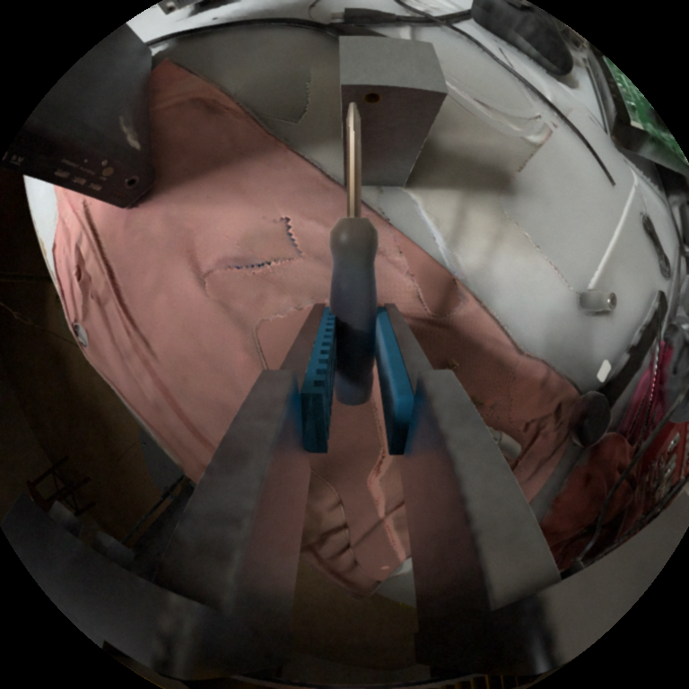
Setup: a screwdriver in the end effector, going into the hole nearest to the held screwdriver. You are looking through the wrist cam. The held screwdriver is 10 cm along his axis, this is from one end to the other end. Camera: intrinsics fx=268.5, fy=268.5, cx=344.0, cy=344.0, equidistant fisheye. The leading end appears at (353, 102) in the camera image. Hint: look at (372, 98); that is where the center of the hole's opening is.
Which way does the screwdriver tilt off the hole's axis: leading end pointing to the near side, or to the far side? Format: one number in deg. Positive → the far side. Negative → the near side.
-20
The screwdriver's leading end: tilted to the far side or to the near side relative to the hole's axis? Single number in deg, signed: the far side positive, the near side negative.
-20
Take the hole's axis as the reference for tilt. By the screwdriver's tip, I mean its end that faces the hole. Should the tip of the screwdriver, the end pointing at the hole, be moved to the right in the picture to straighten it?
No
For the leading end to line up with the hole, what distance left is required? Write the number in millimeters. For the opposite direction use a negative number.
-5.5
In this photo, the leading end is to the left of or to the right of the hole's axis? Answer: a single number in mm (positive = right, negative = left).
-5.5
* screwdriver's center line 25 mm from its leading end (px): (354, 179)
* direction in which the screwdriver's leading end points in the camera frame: [-0.01, -0.88, -0.47]
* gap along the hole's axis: 1.8 mm
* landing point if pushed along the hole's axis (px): (352, 98)
